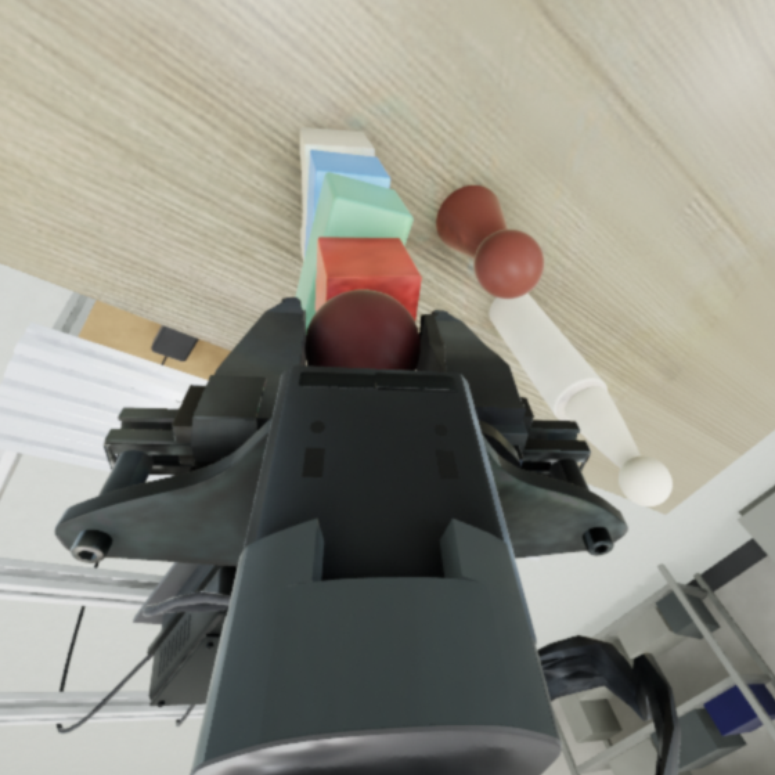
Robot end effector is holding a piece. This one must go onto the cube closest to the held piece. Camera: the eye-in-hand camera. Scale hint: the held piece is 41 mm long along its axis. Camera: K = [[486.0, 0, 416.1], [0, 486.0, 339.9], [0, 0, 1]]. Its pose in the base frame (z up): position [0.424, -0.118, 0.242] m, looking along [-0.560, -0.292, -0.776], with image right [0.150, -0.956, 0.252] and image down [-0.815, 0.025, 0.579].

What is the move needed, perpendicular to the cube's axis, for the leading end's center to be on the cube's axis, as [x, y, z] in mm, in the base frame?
[0.2, -3.7, 0.0]
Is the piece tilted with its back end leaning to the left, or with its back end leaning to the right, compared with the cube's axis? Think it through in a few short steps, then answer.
Leading end at [363, 329]
10 mm back along its center line: [363, 349]
If it were straight, that would be at [369, 348]
The difference has a component of 6.3 px to the left
At about 3.51 px/mm, that's 6.3 / 3.51 = 1.8 mm
Its back end leans asin(1.8 / 10) = 10° that way, so its leading end points to the right
=> left
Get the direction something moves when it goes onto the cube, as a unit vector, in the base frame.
[0.00, 0.00, -1.00]
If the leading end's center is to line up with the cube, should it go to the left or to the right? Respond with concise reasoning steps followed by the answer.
Leading end at [363, 329], cube at [372, 319]
Gap along the axis ≈ 5.2 mm
Pushed straight on, it lands at [361, 319]
Its miss has a component of 11.4 px to the left
Scale that way ≈ 3.22 px/mm
Offset = 11.4 / 3.22 = 3.5 mm
=> right
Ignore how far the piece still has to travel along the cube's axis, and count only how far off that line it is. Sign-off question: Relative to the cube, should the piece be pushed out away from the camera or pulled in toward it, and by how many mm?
Out away from the camera, 1.1 mm
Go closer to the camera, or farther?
Farther.
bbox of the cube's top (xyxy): [322, 275, 425, 358]
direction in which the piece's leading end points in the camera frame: [-0.07, -0.59, 0.80]
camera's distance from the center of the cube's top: 15.3 cm
